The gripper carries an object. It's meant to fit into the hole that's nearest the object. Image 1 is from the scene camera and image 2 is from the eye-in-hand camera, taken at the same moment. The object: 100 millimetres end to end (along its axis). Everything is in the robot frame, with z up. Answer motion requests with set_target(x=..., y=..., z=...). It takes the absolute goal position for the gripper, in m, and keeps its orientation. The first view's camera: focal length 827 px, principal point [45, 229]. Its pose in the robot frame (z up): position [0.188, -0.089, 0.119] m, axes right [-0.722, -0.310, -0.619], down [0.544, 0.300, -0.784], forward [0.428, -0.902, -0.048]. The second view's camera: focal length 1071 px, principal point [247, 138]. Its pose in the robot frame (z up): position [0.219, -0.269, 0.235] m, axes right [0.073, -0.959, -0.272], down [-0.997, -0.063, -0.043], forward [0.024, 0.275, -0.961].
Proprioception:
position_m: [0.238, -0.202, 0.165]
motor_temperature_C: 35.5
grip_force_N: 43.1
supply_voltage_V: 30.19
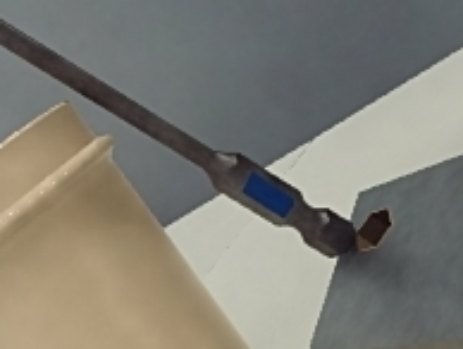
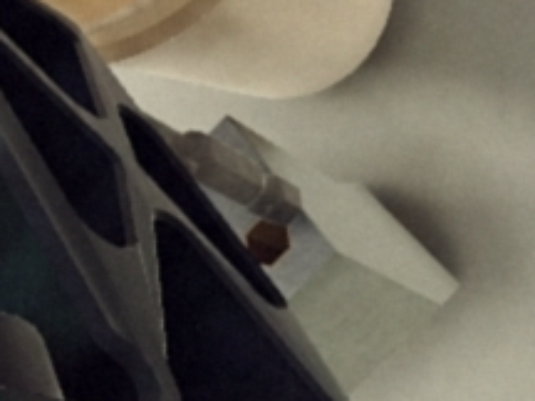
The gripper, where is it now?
[0.238, -0.202, 0.165]
